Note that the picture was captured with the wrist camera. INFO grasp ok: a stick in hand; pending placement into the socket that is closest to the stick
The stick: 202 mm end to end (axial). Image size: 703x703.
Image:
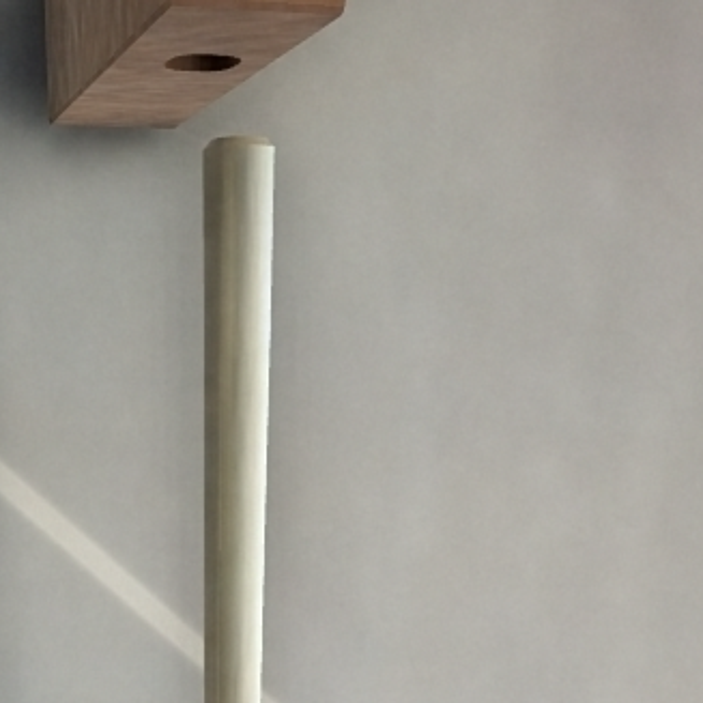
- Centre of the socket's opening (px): (202, 63)
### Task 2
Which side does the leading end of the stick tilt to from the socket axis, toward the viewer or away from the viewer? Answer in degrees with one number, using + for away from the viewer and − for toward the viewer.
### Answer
-4
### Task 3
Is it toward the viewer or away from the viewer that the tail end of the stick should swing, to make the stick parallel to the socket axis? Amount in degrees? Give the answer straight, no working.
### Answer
Toward, 4 deg
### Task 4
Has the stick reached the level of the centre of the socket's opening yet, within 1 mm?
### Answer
No
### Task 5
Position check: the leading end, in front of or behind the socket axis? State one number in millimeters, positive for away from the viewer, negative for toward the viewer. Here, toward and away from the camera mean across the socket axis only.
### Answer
-3.8
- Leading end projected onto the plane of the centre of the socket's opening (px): (238, 53)
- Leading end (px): (238, 139)
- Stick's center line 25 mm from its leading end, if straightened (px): (237, 405)
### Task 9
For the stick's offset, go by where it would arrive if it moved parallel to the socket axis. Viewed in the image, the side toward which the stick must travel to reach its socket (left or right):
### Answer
Left
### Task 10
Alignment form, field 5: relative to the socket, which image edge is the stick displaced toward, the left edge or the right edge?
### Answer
Right edge
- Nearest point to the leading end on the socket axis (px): (202, 146)
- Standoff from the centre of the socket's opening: 7.5 mm
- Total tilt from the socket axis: 4 deg
